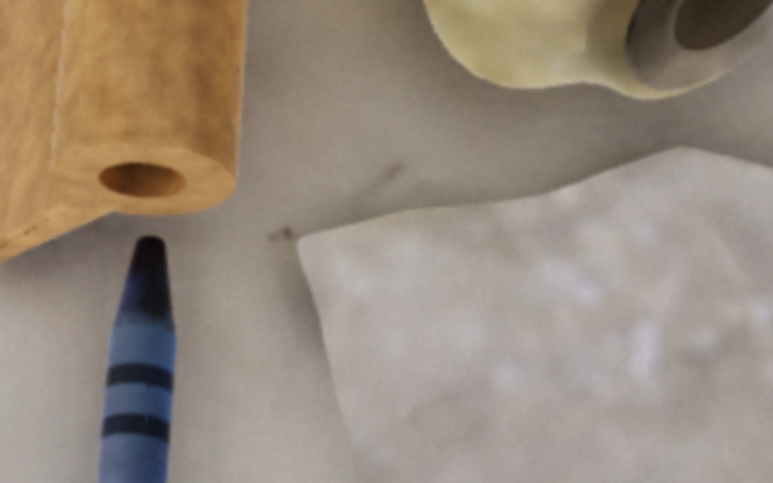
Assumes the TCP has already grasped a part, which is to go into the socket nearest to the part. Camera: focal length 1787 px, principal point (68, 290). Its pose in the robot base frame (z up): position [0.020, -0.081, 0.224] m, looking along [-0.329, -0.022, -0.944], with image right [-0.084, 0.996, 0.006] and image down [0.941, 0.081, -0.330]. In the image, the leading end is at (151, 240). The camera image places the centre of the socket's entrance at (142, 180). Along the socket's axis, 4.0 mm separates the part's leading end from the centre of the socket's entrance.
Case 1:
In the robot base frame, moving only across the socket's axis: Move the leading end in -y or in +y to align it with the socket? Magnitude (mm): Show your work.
Move right ≈ -1.5 mm, along [0.00, 1.00, 0.02]
Move away from the camera ≈ -8.2 mm, along [0.00, 0.02, -1.00]
y: -1.5 × 1.0 + -8.2 × 0.02 = -1.7 mm
Answer: -y, 1.7 mm
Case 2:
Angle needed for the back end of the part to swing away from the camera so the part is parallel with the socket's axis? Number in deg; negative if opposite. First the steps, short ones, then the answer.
Leading end at (151, 240)
20 mm back along its center line: (138, 399)
If it were straight, that would be at (139, 402)
The difference has a component of 3.2 px towards the camera
At about 2.4 px/mm, that's 3.2 / 2.4 = 1.3 mm
Its back end leans asin(1.3 / 20) = 4° that way, so its leading end points away from the camera
Answer: 4
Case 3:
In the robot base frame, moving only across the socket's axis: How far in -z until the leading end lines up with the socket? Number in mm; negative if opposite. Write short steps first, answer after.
Move right ≈ -1.5 mm, along [0.00, 1.00, 0.02]
Move away from the camera ≈ -8.2 mm, along [0.00, 0.02, -1.00]
z: -1.5 × 0.02 + -8.2 × -1.0 = 8.2 mm
Answer: -8.2
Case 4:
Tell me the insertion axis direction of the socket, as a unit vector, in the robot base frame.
[-1.00, 0.00, 0.00]
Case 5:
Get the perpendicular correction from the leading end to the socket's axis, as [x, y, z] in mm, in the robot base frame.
[0.0, -1.6, 8.2]
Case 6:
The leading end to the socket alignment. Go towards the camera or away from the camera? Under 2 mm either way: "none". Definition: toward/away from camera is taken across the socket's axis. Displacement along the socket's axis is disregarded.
towards
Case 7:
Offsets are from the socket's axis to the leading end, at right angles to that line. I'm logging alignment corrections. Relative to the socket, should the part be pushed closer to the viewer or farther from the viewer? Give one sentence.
It should be pushed closer to the viewer.
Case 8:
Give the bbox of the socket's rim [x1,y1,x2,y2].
[98, 162, 187, 198]
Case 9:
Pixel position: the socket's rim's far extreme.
(141, 197)
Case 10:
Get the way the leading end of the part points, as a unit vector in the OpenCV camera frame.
[0.09, -0.92, 0.39]
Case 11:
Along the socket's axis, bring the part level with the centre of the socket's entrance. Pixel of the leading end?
(153, 208)
